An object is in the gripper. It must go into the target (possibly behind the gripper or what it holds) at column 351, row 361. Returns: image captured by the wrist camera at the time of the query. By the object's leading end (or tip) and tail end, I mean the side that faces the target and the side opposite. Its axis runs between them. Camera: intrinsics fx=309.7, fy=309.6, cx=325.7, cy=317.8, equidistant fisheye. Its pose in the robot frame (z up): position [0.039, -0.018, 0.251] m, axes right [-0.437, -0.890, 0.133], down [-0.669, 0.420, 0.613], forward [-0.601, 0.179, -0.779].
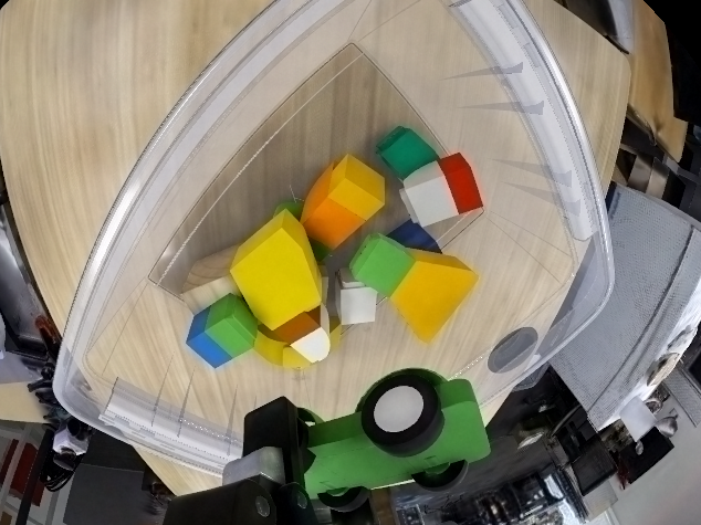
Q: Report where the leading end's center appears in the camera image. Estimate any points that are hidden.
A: (365, 420)
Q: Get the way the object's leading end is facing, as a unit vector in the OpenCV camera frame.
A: [0.02, -0.64, 0.77]
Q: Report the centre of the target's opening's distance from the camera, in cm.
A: 14.6 cm
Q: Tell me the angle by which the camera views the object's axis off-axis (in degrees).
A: 59
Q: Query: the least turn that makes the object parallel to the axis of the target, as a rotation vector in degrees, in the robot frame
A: [9, -3, 0]
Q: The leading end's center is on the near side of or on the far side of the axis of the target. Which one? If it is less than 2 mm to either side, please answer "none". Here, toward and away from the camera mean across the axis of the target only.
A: far side
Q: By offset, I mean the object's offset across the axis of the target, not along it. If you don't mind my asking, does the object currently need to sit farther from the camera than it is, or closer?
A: closer
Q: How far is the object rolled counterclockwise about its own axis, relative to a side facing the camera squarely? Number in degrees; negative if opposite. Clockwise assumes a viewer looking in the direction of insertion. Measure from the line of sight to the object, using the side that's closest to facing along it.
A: 23
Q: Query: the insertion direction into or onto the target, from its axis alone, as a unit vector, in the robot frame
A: [0.00, 0.00, -1.00]
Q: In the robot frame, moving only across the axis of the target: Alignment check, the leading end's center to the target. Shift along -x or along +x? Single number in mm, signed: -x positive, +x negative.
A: -9.4
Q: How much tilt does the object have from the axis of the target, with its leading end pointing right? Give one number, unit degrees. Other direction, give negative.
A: 9
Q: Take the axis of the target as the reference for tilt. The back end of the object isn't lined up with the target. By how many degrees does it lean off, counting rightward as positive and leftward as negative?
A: -9°
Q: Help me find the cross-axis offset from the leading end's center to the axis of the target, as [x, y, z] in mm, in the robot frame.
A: [9.4, -3.0, 0.0]
